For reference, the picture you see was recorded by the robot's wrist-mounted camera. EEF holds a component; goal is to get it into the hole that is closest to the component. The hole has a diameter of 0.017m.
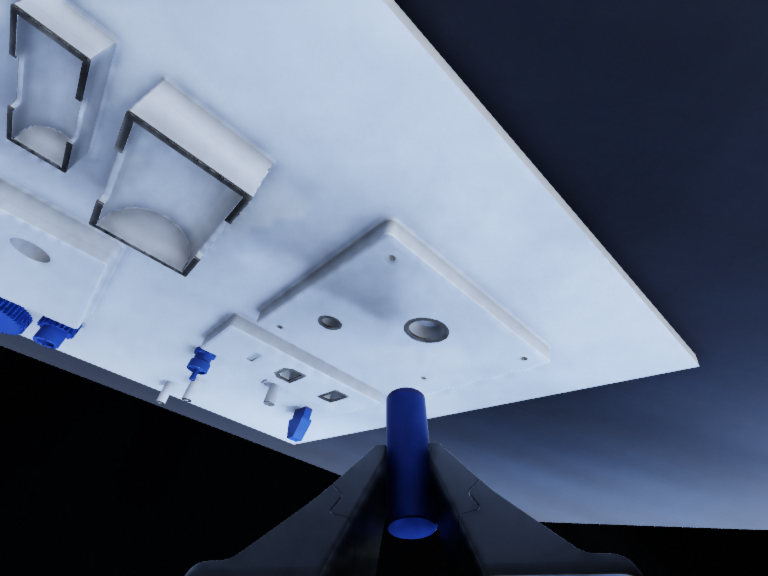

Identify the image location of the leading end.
[405, 399]
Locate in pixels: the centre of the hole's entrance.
[426, 330]
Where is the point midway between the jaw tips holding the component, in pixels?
[411, 451]
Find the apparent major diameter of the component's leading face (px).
39 px
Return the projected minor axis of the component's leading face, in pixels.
25 px
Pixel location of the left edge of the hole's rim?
[408, 327]
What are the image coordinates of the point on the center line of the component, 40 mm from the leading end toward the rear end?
[410, 498]
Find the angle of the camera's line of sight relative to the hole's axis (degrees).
58 degrees
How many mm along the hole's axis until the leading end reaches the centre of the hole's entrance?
38 mm
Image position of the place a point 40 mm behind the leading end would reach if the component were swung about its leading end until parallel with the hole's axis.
[389, 507]
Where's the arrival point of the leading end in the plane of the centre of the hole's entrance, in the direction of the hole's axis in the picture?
[416, 323]
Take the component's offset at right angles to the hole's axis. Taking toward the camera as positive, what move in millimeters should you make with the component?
-5 mm
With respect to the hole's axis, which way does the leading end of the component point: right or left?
Left
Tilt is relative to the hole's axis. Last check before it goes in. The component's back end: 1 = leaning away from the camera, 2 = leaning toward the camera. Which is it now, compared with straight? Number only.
2
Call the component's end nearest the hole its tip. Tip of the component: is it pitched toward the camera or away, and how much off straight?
Away, 17°
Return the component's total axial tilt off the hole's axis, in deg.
19 degrees
